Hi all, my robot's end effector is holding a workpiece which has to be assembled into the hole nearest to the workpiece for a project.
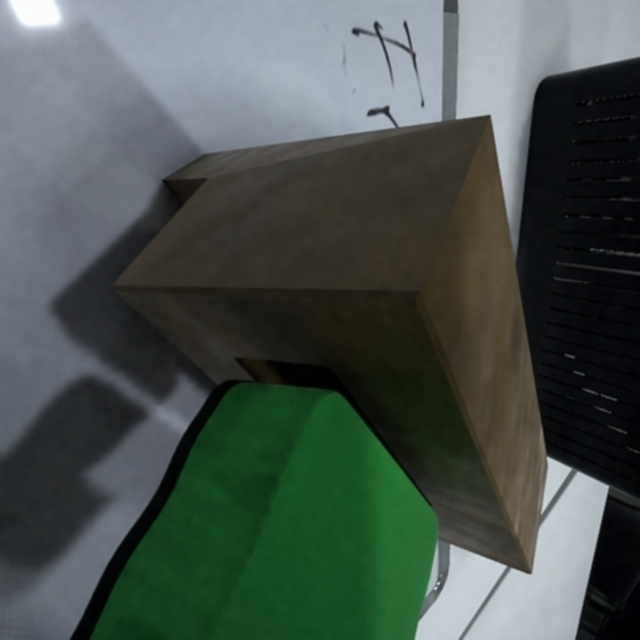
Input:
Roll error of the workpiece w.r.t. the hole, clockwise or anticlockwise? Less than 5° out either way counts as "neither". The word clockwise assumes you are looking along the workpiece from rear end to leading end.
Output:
neither
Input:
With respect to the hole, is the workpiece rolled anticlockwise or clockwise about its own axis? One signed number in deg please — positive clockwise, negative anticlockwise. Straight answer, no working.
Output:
-1
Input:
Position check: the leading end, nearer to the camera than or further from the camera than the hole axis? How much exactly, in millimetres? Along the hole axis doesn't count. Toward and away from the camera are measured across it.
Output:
nearer, 7.7 mm
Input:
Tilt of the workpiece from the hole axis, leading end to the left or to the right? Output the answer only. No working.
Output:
left
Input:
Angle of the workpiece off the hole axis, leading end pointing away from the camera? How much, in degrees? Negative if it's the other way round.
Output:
+1
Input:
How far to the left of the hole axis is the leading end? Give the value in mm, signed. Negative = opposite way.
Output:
-1.6
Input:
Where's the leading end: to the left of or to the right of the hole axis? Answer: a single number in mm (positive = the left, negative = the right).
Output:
-1.6
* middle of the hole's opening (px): (345, 440)
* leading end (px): (349, 452)
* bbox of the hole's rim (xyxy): [226, 352, 433, 507]
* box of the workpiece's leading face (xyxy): [227, 367, 441, 516]
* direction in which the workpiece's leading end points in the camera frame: [0.39, -0.77, 0.50]
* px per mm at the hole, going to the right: 5.1
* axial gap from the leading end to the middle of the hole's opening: 3.6 mm
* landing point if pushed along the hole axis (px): (357, 433)
